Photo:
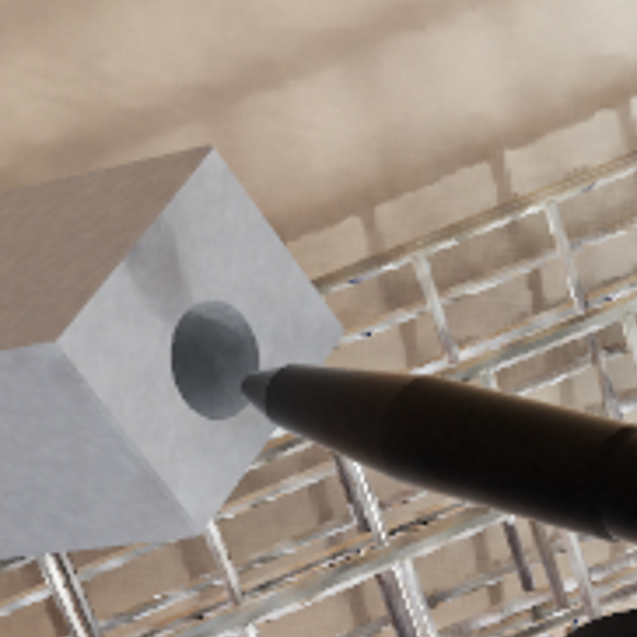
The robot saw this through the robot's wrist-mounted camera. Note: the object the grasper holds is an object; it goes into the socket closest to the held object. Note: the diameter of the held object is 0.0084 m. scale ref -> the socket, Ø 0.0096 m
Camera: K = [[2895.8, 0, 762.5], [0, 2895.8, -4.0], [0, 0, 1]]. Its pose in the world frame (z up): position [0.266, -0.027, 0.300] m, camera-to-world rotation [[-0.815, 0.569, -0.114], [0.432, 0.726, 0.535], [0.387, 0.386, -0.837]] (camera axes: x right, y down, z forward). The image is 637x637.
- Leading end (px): (248, 385)
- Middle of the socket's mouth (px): (215, 359)
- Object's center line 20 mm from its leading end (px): (422, 432)
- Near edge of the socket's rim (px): (170, 366)
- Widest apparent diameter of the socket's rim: 122 px
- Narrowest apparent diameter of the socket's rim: 89 px
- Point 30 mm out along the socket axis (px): (495, 313)
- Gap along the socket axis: 4 mm
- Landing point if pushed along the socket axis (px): (212, 390)
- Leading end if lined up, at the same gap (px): (251, 353)
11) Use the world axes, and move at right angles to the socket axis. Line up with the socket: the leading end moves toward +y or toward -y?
-y
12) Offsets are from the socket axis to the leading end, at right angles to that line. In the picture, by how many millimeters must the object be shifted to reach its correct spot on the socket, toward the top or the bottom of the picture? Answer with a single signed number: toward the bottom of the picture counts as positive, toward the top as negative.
-2 mm
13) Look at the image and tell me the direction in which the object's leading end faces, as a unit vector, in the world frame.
[0.50, -0.05, -0.87]
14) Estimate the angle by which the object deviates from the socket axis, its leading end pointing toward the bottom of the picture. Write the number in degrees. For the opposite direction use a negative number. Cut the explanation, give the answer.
-16
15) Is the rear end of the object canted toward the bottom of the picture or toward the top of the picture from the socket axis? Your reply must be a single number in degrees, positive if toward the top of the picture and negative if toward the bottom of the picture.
-16
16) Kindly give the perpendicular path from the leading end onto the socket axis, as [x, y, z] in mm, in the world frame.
[-1.6, -1.2, -1.7]
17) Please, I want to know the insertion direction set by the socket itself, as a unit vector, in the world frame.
[0.69, 0.10, -0.72]
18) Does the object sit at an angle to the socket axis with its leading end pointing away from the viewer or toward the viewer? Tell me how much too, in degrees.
5 degrees away
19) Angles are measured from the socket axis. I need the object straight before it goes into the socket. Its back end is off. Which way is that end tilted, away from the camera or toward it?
Toward the camera.
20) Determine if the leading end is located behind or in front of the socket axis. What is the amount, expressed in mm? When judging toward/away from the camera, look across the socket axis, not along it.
1 mm in front
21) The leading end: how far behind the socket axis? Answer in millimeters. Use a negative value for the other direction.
-1
